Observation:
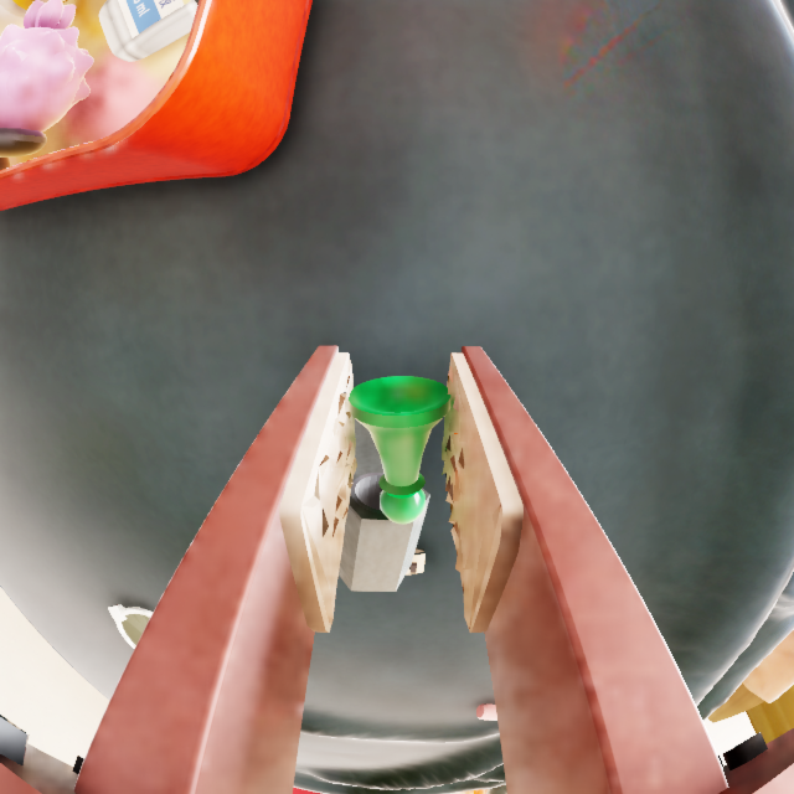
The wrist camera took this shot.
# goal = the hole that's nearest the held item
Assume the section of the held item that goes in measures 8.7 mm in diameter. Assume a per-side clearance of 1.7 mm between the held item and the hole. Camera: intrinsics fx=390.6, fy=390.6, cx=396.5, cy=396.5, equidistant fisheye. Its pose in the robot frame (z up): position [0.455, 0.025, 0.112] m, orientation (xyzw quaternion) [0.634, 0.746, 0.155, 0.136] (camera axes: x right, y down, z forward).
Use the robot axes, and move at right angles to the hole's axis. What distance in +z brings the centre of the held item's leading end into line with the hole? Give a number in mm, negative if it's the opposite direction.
-7.5
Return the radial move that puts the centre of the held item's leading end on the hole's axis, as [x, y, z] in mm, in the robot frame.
[0.0, -4.1, -7.5]
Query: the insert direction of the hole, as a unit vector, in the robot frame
[1.00, 0.00, 0.00]
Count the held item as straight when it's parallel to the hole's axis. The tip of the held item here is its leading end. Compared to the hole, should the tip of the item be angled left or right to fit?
Left.
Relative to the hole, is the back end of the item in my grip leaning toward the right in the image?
No
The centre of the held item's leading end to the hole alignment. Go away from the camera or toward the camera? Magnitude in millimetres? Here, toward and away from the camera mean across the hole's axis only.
7.0 mm away
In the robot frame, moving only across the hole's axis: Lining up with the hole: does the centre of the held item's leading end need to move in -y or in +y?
-y
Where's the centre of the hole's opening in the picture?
[383, 492]
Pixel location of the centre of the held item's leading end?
[403, 517]
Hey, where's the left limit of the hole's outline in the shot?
[355, 486]
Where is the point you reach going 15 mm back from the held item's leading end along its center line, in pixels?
[401, 452]
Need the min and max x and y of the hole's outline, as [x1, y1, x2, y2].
[355, 475, 411, 511]
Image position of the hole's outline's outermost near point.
[379, 510]
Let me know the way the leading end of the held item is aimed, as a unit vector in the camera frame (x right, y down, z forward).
[0.03, 0.92, 0.39]
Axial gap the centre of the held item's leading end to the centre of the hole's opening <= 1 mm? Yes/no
Yes
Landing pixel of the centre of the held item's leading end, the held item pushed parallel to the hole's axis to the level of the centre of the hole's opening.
[402, 517]
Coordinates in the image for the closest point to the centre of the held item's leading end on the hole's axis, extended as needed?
[383, 491]
